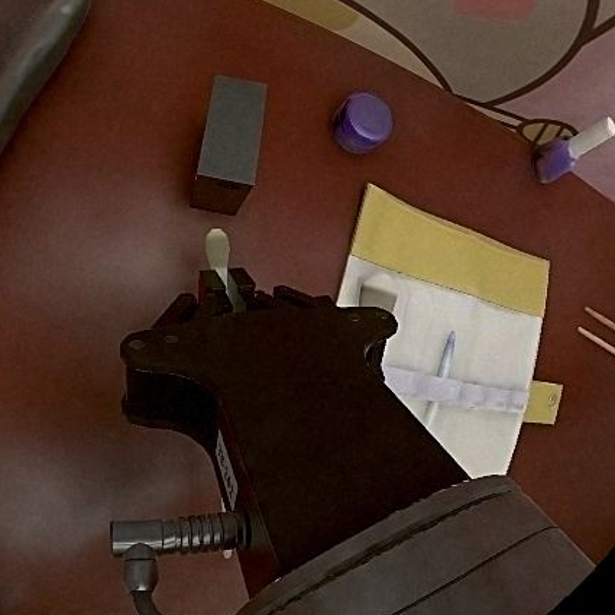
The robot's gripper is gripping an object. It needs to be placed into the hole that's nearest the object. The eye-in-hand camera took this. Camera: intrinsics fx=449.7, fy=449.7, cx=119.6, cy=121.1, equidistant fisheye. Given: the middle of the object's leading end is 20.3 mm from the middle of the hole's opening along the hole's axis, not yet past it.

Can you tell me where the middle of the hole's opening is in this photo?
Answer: (227, 185)

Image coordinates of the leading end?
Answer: (215, 229)

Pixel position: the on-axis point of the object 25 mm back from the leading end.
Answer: (220, 284)

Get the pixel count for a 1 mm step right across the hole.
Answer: 2.2

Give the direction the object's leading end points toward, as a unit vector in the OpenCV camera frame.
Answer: [-0.03, -0.92, 0.39]

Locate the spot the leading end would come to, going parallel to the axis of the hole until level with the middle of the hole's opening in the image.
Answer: (223, 187)

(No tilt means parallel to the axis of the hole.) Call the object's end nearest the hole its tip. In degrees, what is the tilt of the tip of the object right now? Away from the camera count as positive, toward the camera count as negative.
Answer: -4°

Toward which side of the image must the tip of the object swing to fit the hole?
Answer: Right

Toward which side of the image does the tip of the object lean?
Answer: Left

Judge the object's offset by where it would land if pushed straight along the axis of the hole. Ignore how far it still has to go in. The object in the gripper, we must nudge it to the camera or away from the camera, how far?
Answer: To the camera, 3.9 mm.

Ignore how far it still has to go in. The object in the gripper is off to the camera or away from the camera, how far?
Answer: Away from the camera, 3.9 mm.
